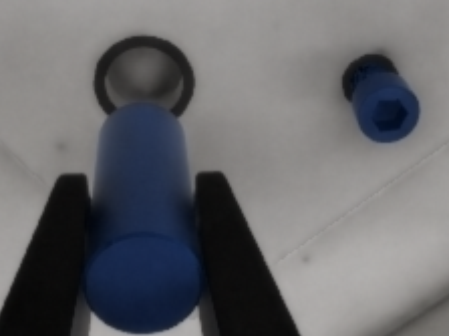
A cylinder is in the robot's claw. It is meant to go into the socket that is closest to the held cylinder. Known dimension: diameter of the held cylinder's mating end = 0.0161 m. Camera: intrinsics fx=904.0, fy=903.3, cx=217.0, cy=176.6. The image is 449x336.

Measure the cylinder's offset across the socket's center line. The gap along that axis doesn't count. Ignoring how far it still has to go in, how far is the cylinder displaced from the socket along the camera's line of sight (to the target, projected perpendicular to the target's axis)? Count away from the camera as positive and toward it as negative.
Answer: -1.5 mm
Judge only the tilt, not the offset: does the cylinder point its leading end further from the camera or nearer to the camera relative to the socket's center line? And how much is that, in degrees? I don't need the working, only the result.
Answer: Further, 3.4°
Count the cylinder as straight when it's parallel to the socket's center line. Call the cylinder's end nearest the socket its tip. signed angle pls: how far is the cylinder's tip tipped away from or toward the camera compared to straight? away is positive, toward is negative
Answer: +3.4°
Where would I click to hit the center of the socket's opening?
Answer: (144, 83)
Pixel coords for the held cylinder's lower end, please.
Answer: (141, 142)
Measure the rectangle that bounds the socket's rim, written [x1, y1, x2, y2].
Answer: [105, 47, 182, 119]
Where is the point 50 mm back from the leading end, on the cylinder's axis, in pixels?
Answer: (146, 284)
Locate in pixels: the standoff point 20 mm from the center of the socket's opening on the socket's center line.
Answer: (143, 122)
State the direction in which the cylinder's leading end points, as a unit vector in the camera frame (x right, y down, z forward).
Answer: [-0.09, -0.41, 0.91]
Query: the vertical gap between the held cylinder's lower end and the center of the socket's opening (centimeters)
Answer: 3.22 cm
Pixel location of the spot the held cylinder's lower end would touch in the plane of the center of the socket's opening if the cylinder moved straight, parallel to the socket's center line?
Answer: (143, 77)
